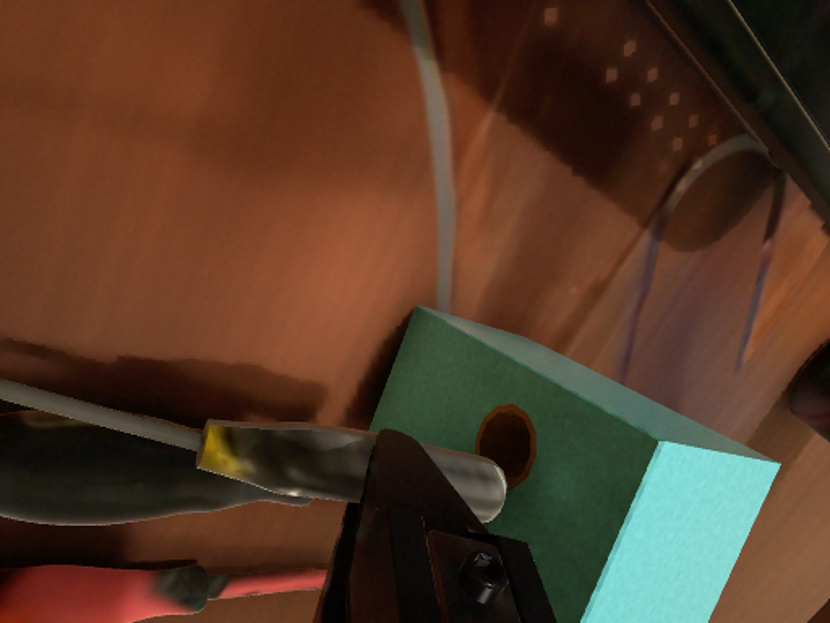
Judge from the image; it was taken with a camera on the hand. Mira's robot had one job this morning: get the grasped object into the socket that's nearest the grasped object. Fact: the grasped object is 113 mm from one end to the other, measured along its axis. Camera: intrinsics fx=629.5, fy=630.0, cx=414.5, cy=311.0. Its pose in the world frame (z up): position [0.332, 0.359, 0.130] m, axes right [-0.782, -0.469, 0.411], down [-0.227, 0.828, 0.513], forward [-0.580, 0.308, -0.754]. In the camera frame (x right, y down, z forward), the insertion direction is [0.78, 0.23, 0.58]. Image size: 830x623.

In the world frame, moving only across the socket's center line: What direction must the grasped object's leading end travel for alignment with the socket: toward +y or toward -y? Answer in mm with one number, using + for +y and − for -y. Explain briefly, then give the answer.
Move toward the bottom of the picture ≈ -9.3 mm, along [0.00, 0.78, 0.62]
Move away from the viewer ≈ 6.4 mm, along [0.00, 0.62, -0.78]
y: -9.3 × 0.78 + 6.4 × 0.62 = -3.3 mm
So: -3.3
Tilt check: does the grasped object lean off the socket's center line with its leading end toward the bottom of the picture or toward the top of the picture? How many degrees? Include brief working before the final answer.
Leading end at [494, 493]
50 mm back along its center line: [238, 441]
If it were straight, that would be at [253, 472]
The difference has a component of 27.6 px toward the top of the picture
At about 6.69 px/mm, that's 27.6 / 6.69 = 4.1 mm
Its back end leans asin(4.1 / 50) = 5° that way, so its leading end points toward the bottom of the picture
So: down, 5 degrees
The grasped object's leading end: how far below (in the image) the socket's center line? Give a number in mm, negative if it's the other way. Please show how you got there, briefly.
Leading end at [494, 493], socket at [504, 446]
Gap along the axis ≈ 8.3 mm
Pushed straight in, it lands at [523, 495]
Its miss has a component of 46.4 px toward the bottom of the picture
Scale that way ≈ 4.98 px/mm
Offset = 46.4 / 4.98 = 9.3 mm
So: 9.3
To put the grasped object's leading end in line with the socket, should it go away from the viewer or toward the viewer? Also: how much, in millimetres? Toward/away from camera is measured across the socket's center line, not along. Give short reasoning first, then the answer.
Leading end at [494, 493], socket at [504, 446]
Gap along the axis ≈ 8.3 mm
Pushed straight in, it lands at [523, 495]
Its miss has a component of 23.1 px toward the viewer
Scale that way ≈ 3.59 px/mm
Offset = 23.1 / 3.59 = 6.4 mm
So: away, 6.4 mm
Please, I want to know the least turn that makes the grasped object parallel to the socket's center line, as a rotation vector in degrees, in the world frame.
[0, -12, -4]
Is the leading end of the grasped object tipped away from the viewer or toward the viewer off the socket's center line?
toward
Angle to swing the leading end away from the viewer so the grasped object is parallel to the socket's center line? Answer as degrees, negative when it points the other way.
12
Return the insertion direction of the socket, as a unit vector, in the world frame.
[-1.00, 0.00, 0.00]
